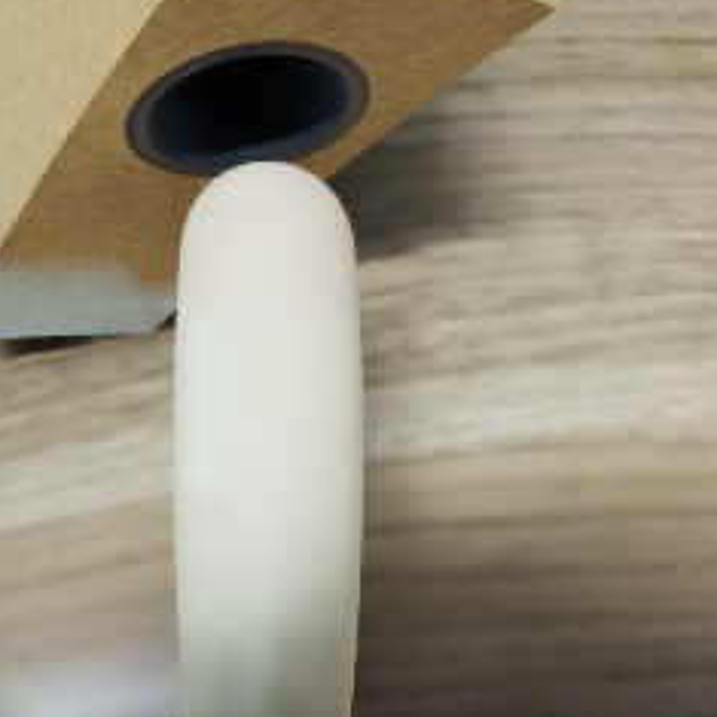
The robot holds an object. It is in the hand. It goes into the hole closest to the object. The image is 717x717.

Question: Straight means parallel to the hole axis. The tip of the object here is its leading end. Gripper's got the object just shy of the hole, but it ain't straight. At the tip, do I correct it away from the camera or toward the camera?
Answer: Toward

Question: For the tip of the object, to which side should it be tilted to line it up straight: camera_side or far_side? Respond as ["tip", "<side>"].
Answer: ["tip", "camera_side"]

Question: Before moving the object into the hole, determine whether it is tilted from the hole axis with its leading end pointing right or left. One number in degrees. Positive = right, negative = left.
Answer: 11

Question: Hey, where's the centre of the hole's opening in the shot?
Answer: (248, 115)

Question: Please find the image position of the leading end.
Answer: (267, 176)

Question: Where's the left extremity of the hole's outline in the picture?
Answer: (147, 140)

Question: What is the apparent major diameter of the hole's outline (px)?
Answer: 209 px

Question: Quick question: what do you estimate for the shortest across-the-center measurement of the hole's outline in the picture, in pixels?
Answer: 107 px

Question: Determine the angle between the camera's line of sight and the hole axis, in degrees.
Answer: 57°

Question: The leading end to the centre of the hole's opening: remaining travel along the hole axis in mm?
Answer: 7.6 mm

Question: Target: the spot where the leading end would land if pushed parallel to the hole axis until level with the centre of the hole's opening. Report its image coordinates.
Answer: (251, 116)
